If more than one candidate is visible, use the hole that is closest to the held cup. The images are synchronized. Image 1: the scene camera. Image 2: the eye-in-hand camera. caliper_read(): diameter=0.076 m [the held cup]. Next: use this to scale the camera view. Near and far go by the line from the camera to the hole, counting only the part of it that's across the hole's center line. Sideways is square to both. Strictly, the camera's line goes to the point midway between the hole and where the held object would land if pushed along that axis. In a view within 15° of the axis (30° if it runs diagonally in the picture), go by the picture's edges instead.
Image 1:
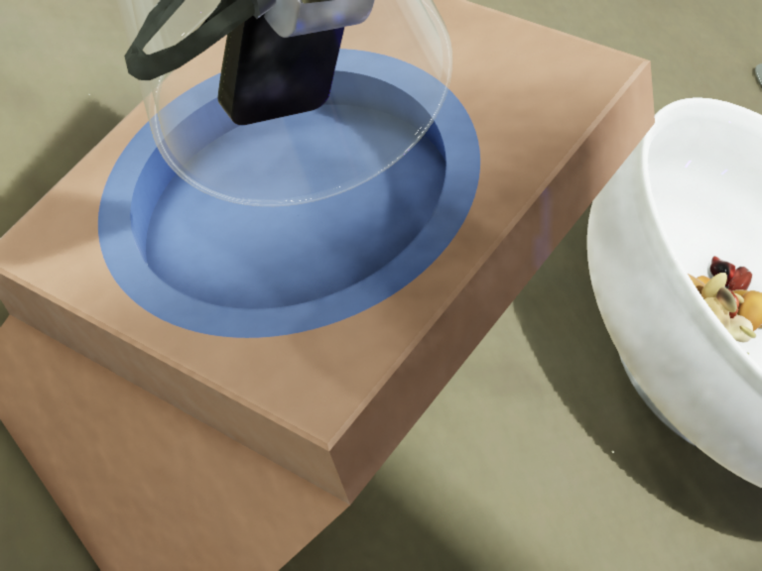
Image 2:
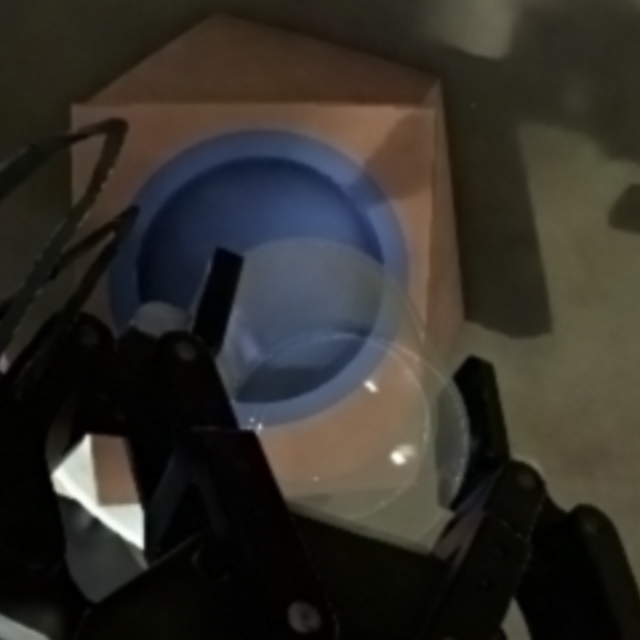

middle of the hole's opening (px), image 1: [286, 181]
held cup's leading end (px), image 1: [299, 81]
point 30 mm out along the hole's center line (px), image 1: [254, 90]
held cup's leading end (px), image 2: [303, 363]
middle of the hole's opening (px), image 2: [261, 284]
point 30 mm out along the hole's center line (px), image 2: [272, 308]
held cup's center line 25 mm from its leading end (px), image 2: [313, 383]
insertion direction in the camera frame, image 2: [-0.25, -0.25, 0.94]
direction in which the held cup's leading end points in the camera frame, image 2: [-0.20, -0.16, 0.97]
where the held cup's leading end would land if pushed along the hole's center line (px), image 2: [299, 355]
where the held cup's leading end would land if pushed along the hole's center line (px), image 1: [307, 105]
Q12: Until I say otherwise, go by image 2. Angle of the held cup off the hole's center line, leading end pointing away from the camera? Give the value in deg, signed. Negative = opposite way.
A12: 6
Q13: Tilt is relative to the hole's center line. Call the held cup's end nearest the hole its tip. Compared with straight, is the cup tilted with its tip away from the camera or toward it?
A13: It's tilted with its tip away from the camera.
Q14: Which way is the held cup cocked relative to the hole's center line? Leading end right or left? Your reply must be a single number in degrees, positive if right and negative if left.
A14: 0
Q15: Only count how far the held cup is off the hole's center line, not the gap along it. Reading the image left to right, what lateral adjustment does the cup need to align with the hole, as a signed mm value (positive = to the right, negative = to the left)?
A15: -0.8 mm
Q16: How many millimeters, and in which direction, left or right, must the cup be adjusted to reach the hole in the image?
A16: 0.8 mm, left
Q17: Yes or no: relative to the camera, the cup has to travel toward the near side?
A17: Yes
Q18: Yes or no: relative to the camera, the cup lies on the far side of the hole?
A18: Yes
